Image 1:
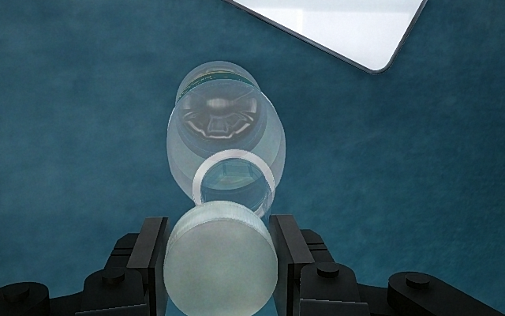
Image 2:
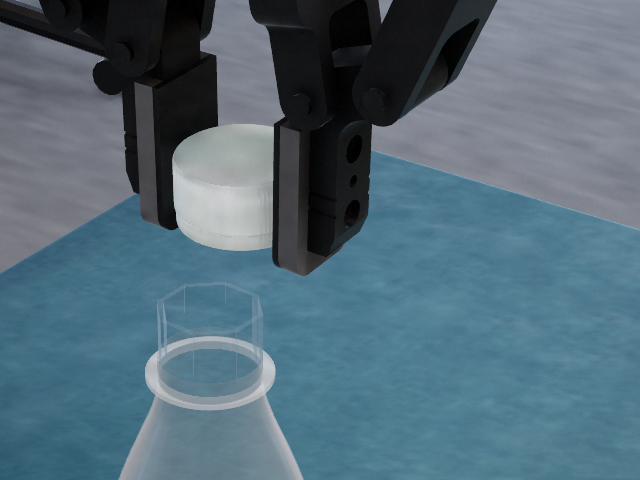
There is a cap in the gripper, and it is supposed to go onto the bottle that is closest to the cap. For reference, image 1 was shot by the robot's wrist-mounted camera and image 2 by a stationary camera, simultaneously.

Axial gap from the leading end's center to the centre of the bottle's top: 24.0 mm
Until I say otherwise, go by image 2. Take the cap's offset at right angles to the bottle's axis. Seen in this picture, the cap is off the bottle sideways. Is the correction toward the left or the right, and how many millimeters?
Toward the left, 7.8 mm
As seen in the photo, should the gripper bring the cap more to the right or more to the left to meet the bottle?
It should bring it more to the left.
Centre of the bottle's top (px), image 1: (236, 205)
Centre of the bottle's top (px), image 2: (209, 308)
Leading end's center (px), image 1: (219, 249)
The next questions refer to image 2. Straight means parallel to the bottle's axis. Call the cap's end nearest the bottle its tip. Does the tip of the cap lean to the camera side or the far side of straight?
It leans to the far side, by 1.8°.
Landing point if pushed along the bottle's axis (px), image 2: (243, 308)
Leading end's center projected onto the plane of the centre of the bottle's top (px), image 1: (218, 218)
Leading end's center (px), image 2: (243, 217)
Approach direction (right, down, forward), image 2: [-0.02, 0.88, 0.47]
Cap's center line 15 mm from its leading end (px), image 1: (221, 271)
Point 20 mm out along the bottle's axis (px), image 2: (209, 233)
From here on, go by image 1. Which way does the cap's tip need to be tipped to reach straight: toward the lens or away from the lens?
Toward the lens, by 2.2°.
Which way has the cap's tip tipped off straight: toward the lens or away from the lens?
Away from the lens, by 2.2°.
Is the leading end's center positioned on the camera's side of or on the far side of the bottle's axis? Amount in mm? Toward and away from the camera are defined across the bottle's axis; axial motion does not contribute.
Far side, 3.9 mm
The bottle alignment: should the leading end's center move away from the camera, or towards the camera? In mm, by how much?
Towards, 3.9 mm
